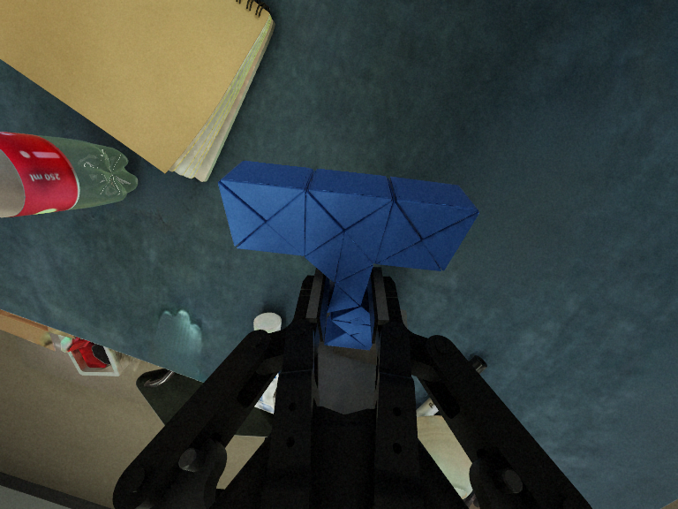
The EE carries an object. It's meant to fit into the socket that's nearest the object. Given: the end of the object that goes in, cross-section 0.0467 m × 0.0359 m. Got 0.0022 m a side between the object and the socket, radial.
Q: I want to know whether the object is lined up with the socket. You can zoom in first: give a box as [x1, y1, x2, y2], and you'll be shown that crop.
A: [150, 60, 520, 430]
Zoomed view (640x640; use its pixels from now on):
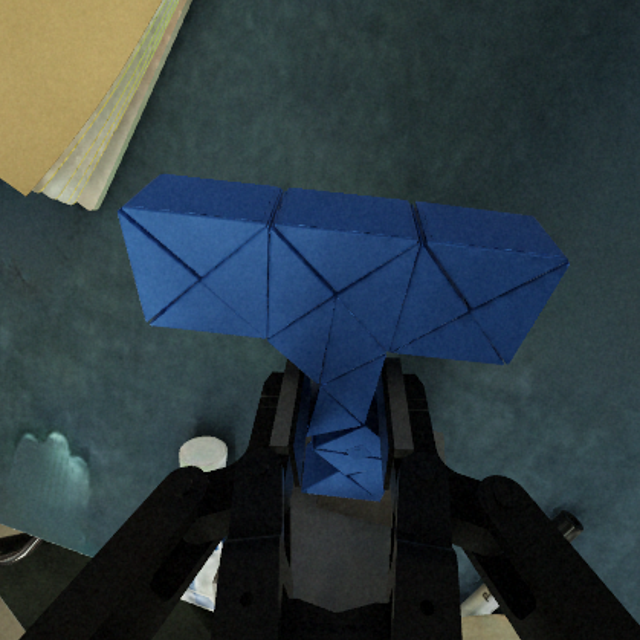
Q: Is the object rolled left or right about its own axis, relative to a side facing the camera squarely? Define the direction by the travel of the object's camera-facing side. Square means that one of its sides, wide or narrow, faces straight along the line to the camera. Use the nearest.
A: Right
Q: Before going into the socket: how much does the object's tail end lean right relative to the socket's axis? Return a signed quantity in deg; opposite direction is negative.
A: -1
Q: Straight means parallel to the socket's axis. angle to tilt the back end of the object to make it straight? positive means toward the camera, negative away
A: -6°
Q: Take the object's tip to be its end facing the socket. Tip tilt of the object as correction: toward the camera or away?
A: As correction, the tip should be tilted 6° toward the camera.
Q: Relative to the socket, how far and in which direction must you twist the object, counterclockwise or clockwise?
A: Twist it 8° clockwise.
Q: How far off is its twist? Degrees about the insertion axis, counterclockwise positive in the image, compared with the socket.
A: +8
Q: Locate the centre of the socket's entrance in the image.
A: (367, 469)
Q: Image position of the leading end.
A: (344, 450)
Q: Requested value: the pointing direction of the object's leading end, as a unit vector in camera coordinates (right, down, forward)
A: [-0.09, 0.75, 0.66]
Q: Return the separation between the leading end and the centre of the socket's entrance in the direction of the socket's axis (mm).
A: 12 mm
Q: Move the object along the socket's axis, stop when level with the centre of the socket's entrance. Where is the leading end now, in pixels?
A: (340, 466)
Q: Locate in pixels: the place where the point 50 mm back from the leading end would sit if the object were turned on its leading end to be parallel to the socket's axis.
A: (365, 368)
